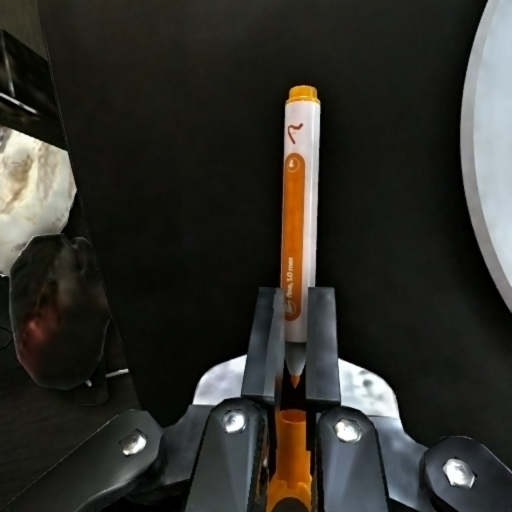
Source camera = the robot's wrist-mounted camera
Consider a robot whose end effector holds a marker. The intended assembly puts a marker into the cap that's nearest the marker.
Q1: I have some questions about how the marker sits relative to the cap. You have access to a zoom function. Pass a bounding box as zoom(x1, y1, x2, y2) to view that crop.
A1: zoom(230, 270, 410, 450)
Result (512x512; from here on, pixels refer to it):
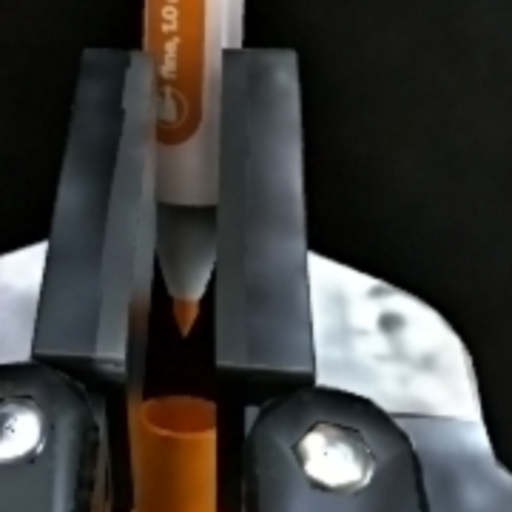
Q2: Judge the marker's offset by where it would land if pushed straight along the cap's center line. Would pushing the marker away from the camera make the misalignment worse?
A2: Yes
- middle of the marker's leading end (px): [184, 339]
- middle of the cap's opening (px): [182, 415]
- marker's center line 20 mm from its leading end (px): [189, 157]
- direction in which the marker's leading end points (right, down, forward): [-0.02, 1.00, 0.04]
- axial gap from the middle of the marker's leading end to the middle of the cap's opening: 7.3 mm
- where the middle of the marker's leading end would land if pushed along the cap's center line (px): [183, 406]
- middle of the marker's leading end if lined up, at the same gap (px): [183, 347]
